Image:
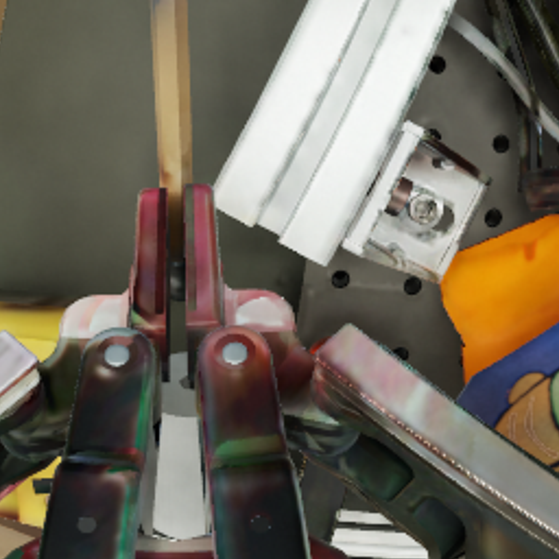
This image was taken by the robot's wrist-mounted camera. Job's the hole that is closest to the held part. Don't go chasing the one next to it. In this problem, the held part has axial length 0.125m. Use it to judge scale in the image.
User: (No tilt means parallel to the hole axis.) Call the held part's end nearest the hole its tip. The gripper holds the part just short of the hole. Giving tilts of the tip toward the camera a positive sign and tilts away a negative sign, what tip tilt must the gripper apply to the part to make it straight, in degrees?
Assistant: +14°
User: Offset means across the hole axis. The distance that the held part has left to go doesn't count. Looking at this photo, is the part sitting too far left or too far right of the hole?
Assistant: It's sitting too far left.
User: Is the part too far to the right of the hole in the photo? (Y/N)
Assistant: N
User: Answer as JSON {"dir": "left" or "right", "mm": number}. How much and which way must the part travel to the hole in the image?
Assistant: {"dir": "right", "mm": 3}
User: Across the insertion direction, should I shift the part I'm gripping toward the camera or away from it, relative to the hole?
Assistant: I should shift it away from the camera.
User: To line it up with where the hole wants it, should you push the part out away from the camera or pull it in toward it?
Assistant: Push out
